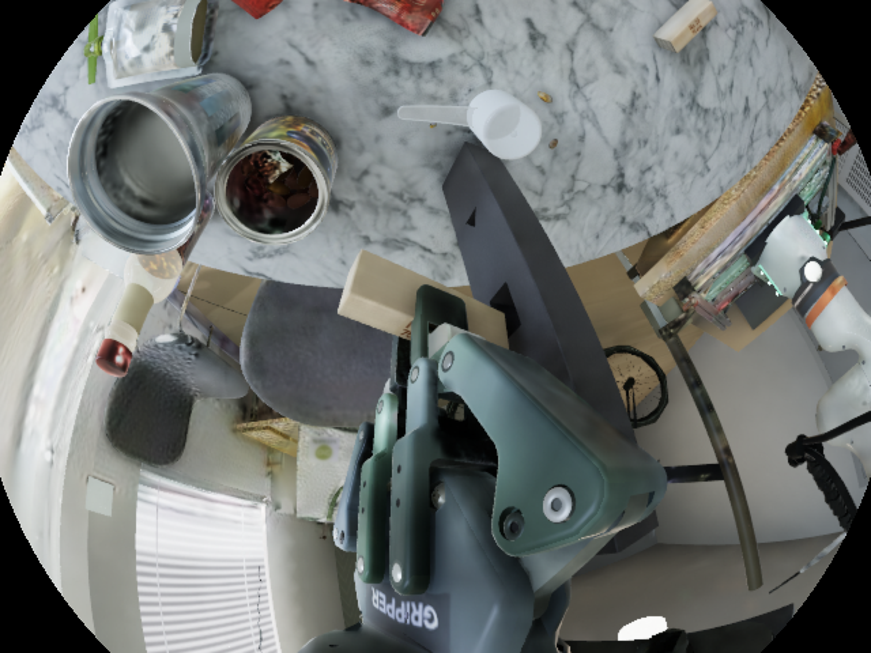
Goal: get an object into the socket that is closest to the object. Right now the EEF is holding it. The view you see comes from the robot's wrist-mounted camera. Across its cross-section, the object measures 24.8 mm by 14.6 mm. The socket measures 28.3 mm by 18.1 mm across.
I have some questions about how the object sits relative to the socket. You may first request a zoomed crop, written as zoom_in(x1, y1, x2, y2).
zoom_in(300, 210, 650, 560)
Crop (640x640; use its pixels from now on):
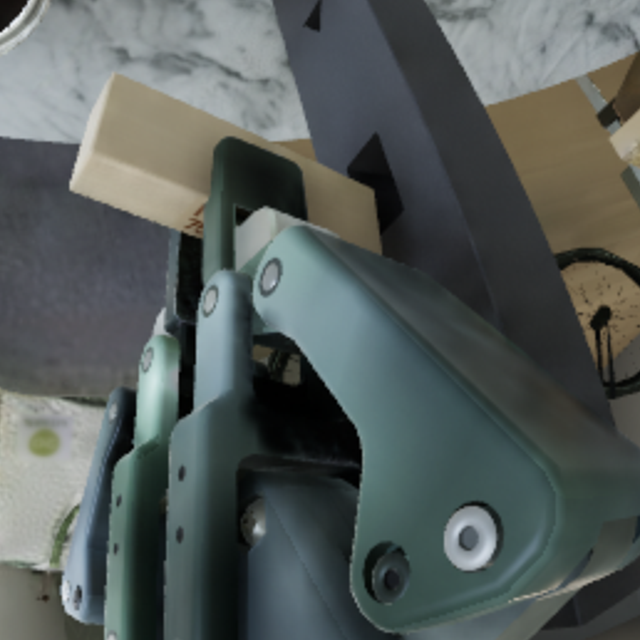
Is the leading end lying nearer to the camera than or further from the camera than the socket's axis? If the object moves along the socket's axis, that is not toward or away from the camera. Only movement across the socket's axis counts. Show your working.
Leading end at [361, 239], socket at [373, 187]
Gap along the axis ≈ 8.3 mm
Pushed straight in, it lands at [386, 242]
Its miss has a component of 21.0 px nearer to the camera
Scale that way ≈ 2.09 px/mm
Offset = 21.0 / 2.09 = 10.0 mm
Final answer: nearer
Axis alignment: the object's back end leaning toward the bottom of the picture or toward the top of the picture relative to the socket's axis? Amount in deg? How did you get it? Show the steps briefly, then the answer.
Leading end at [361, 239]
50 mm back along its center line: [191, 169]
If it were straight, that would be at [178, 218]
The difference has a component of 50.6 px toward the top of the picture
At about 4.42 px/mm, that's 50.6 / 4.42 = 11.4 mm
Its back end leans asin(11.4 / 50) = 13° that way, so its leading end points toward the bottom of the picture
Final answer: 13° up
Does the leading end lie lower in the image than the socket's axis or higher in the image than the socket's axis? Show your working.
Leading end at [361, 239], socket at [373, 187]
Gap along the axis ≈ 8.3 mm
Pushed straight in, it lands at [386, 242]
Its miss has a component of 52.2 px toward the bottom of the picture
Scale that way ≈ 3.6 px/mm
Offset = 52.2 / 3.6 = 14.5 mm
Final answer: lower
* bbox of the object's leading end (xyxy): [341, 188, 385, 292]
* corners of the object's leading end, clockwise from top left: [341, 215], [374, 188], [385, 267], [347, 292]
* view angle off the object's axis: 55°
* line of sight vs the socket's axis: 55°
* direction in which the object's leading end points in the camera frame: [0.85, 0.34, 0.40]
